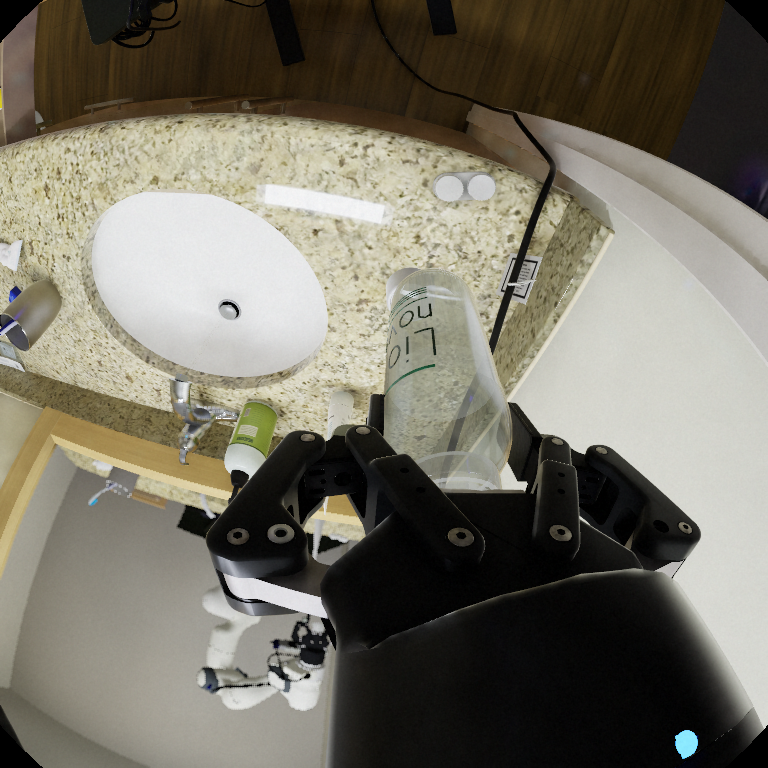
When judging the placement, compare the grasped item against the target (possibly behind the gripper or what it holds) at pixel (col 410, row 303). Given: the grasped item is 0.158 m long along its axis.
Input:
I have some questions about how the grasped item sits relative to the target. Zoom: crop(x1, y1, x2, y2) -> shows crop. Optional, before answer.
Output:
crop(290, 220, 490, 420)
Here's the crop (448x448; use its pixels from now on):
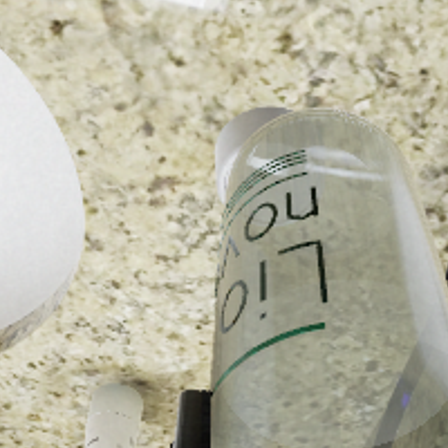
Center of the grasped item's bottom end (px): x=319, y=185
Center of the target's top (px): x=270, y=186
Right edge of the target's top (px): x=324, y=184
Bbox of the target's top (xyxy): [218, 141, 322, 228]
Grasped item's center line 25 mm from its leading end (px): x=325, y=233
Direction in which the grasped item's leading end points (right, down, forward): [0.04, -0.71, 0.71]
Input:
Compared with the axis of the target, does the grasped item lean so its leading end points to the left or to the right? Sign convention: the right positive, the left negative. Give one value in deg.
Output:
-1
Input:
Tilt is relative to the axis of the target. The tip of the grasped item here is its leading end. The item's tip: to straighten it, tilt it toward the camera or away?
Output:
Toward, by 2°.
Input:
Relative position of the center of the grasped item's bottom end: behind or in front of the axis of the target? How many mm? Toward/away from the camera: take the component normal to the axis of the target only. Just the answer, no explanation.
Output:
3.3 mm in front
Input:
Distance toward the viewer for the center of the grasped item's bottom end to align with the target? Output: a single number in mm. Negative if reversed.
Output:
-3.3
